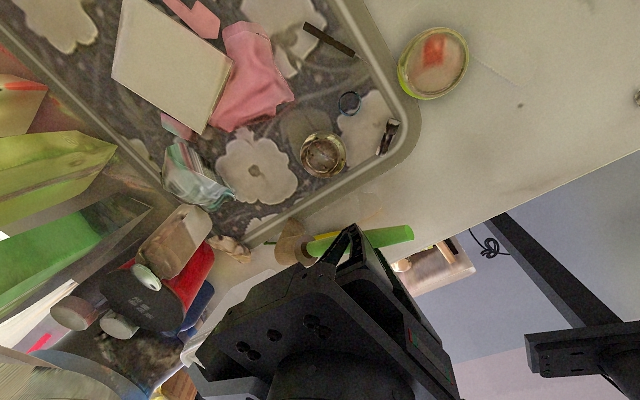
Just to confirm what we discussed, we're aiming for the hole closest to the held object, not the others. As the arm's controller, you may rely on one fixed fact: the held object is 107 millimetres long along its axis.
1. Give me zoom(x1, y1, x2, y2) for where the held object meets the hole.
zoom(270, 180, 370, 280)
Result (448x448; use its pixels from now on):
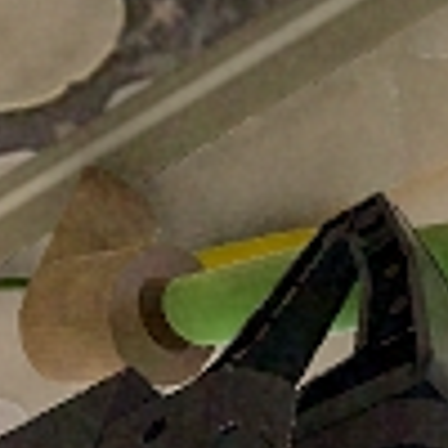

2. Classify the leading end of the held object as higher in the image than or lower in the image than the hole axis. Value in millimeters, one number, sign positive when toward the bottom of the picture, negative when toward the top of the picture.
0.0

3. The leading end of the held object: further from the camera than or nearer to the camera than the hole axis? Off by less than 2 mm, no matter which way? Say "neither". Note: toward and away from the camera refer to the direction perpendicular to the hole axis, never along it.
neither

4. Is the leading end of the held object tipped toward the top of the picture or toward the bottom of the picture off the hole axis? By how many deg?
down, 3°

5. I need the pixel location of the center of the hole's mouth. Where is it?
(166, 314)

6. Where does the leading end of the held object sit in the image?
(182, 313)

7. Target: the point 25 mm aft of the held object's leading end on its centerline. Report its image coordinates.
(255, 300)

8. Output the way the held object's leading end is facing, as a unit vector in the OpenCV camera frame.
[-0.59, 0.26, 0.76]

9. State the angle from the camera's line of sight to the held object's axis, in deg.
35°

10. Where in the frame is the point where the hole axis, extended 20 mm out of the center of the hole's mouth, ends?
(225, 309)

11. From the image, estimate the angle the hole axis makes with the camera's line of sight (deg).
37°

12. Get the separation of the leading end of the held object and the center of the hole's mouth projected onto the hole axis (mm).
5.0 mm

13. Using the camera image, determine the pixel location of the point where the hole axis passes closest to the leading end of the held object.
(180, 313)

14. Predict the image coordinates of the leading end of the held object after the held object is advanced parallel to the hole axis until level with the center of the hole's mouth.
(168, 314)

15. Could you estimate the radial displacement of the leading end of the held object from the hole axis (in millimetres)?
0.4 mm
